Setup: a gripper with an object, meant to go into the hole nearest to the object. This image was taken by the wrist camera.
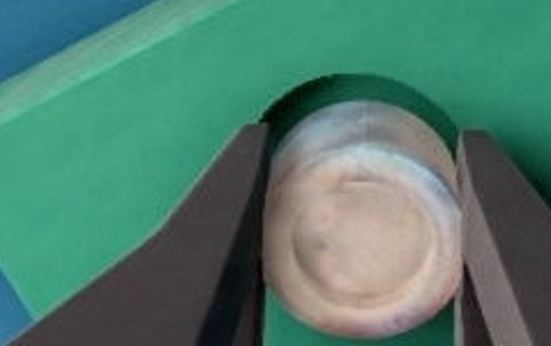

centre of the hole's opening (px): (359, 185)
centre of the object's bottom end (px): (362, 191)
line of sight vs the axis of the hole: 25 deg
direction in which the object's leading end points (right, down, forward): [-0.03, -0.21, 0.98]
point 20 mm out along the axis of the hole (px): (344, 268)
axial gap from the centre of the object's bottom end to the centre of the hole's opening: 3 mm
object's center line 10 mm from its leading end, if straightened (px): (355, 231)
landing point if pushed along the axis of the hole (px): (364, 179)
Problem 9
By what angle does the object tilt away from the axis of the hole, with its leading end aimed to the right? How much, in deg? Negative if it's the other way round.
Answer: -5
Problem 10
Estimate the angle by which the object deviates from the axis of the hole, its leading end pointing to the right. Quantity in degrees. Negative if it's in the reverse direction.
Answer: -5
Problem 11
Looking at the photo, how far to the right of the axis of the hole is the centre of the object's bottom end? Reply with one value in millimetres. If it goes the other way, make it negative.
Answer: 0
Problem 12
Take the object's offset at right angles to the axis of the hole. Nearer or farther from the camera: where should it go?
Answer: farther
